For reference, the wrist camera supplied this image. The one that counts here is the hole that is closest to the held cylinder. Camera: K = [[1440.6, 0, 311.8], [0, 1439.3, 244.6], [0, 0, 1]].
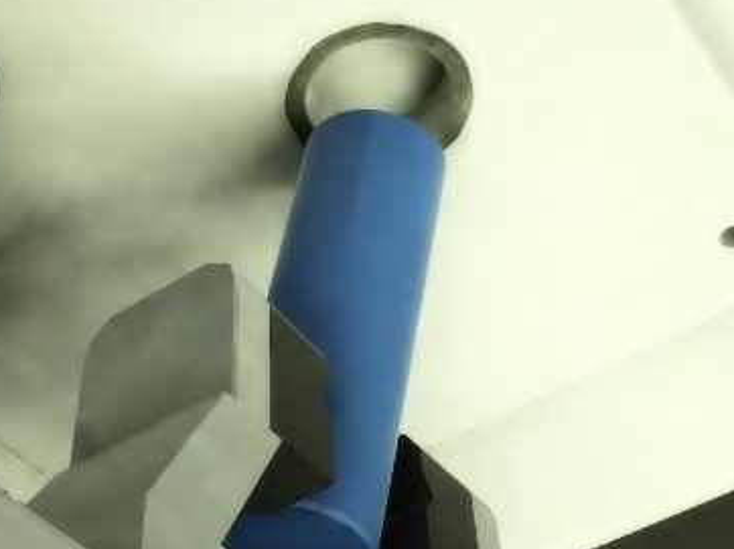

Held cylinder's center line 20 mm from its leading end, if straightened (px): (388, 278)
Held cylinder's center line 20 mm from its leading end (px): (347, 296)
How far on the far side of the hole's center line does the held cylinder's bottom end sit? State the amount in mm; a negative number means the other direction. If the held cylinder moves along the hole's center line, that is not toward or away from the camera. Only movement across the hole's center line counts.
+3.4
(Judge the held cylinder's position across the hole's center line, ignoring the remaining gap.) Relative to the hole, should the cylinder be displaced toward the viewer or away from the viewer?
Toward the viewer
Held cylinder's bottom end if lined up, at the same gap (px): (382, 131)
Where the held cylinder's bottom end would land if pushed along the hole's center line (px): (373, 125)
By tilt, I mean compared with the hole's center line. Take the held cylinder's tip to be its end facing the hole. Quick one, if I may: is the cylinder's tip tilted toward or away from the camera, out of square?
Toward
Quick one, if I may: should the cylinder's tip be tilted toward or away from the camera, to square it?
Away
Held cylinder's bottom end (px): (376, 156)
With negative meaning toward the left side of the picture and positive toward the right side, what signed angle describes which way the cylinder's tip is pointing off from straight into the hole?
+13.1°
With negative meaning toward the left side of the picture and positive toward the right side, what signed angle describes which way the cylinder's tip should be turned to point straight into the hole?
-13.1°
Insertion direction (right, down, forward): [-0.03, -0.67, 0.74]
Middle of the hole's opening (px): (379, 101)
